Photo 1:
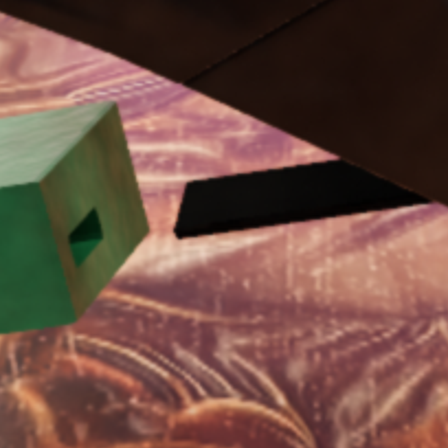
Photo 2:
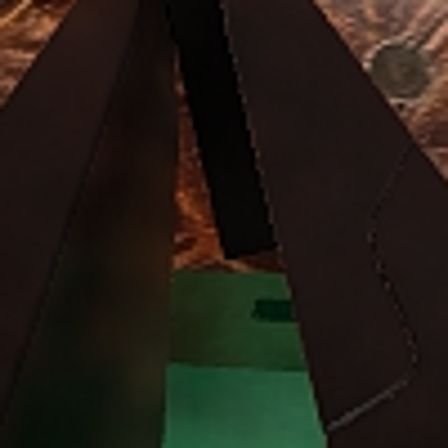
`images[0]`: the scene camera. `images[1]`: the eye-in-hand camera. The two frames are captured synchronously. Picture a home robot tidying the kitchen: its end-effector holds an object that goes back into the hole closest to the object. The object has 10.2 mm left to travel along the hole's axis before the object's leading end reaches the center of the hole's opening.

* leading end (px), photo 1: (181, 210)
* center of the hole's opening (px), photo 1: (86, 237)
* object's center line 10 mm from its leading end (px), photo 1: (270, 197)
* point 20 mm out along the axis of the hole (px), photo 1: (265, 209)
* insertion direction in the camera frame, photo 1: [-0.97, 0.13, 0.22]
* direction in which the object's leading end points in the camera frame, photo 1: [-0.96, 0.12, 0.25]
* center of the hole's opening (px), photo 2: (292, 310)
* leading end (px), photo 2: (256, 251)
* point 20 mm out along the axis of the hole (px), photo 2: (262, 184)
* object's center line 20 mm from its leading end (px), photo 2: (228, 115)
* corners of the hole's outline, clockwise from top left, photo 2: (256, 297), (334, 300), (330, 323), (249, 319)
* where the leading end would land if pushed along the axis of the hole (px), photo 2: (271, 312)
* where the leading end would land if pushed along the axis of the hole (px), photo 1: (91, 224)

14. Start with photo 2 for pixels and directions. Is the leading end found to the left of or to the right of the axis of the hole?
left

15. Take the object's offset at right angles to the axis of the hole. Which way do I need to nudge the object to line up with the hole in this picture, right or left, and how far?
Right, 2.6 mm

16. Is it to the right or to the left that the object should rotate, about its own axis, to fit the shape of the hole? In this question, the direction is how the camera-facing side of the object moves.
left

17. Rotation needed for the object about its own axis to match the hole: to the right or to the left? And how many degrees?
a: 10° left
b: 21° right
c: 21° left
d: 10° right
c

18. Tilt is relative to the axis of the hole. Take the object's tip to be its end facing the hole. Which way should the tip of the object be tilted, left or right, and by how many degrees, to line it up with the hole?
Right, 2 degrees

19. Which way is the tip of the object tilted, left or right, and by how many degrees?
Left, 2 degrees

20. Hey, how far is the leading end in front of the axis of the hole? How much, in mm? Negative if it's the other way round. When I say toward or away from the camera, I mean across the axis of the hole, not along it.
-0.5
